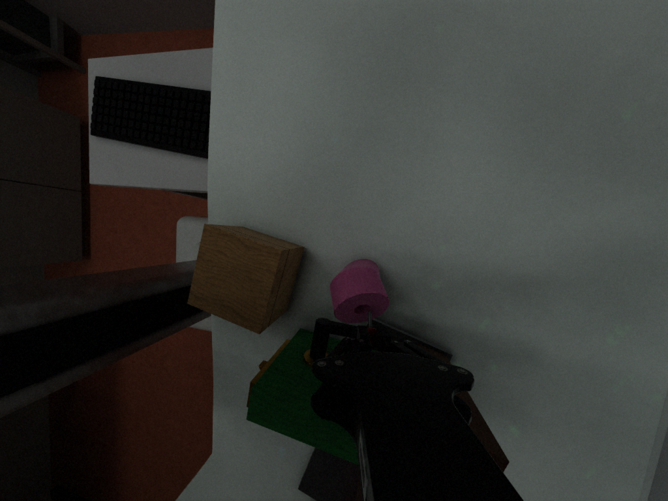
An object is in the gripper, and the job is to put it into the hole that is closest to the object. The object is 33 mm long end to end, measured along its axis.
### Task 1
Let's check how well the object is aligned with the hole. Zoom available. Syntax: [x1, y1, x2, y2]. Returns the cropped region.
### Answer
[340, 270, 440, 370]
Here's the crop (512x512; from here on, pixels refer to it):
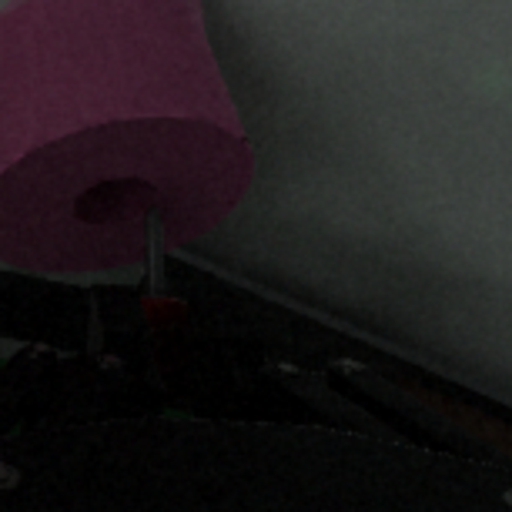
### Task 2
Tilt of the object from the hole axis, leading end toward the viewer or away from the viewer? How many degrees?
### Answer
Toward, 13°
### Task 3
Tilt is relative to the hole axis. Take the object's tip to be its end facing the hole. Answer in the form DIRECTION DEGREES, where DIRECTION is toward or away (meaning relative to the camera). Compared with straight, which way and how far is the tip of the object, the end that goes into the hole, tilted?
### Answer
toward 13
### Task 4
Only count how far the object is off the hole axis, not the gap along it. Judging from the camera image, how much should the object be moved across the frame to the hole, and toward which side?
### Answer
6.6 mm toward the left
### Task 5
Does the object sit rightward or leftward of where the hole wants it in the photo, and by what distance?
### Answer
Rightward, 6.6 mm
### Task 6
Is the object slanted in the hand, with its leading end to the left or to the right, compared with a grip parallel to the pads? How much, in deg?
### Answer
0°
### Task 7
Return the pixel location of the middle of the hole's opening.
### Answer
(114, 201)
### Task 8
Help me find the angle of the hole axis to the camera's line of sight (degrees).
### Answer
62°
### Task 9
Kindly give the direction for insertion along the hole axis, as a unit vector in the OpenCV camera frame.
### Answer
[-0.16, -0.68, 0.72]
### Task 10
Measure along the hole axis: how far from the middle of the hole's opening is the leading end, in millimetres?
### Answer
2.6 mm
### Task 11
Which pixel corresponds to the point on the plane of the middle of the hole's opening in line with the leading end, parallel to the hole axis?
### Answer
(148, 192)
